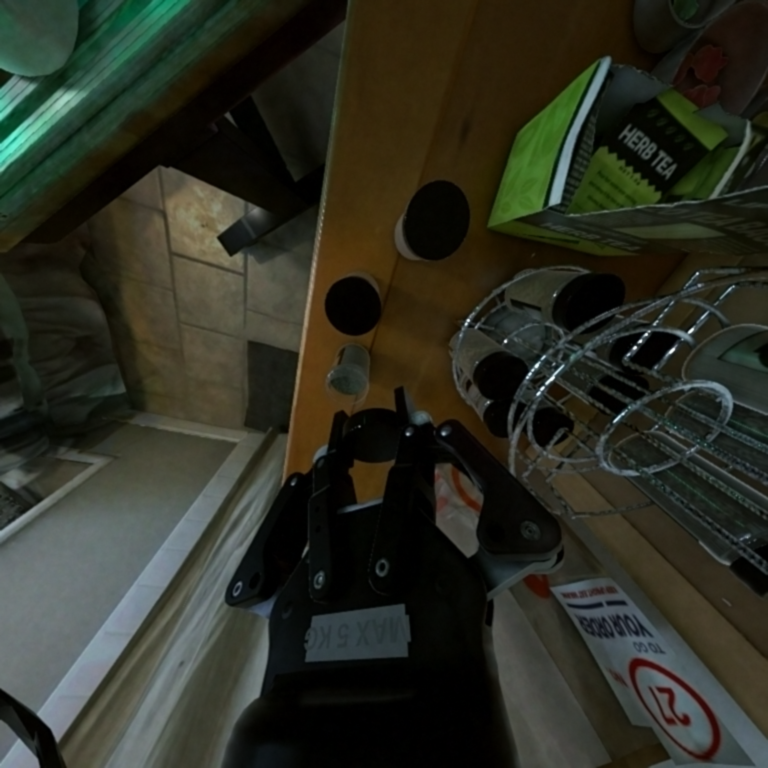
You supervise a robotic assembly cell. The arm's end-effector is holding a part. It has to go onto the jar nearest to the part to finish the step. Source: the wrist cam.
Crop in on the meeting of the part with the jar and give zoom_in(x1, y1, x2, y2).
zoom_in(270, 320, 450, 500)
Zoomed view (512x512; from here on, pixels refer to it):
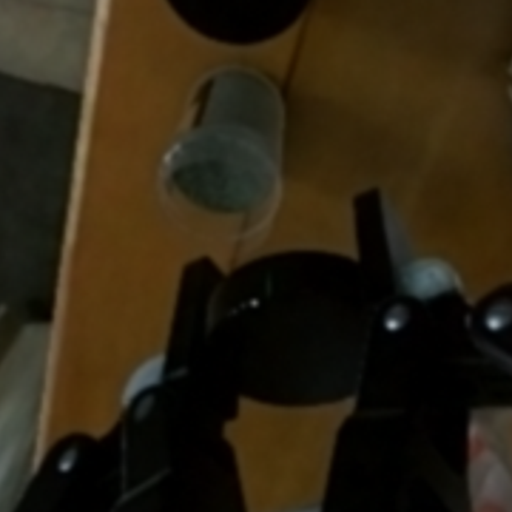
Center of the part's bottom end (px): [302, 312]
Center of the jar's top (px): [219, 191]
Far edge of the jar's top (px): [215, 242]
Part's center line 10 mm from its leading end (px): [303, 348]
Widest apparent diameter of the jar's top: 124 px
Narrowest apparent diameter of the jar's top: 105 px
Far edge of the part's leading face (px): [291, 365]
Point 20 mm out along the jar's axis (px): [212, 221]
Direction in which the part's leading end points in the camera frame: [-0.05, -0.65, 0.76]
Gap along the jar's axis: 78.7 mm
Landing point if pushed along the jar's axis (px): [300, 162]
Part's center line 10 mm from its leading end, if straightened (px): [302, 342]

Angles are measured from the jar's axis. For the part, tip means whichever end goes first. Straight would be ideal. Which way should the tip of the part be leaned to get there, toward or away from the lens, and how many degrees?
Away from the lens, 11°

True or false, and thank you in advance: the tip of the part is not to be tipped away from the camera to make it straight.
False

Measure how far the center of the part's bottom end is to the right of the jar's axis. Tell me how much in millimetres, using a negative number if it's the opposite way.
27.2

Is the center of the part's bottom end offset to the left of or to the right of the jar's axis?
Right

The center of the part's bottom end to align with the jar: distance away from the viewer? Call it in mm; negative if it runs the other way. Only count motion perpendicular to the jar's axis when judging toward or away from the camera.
15.0

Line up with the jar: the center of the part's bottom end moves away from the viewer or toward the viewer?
Away
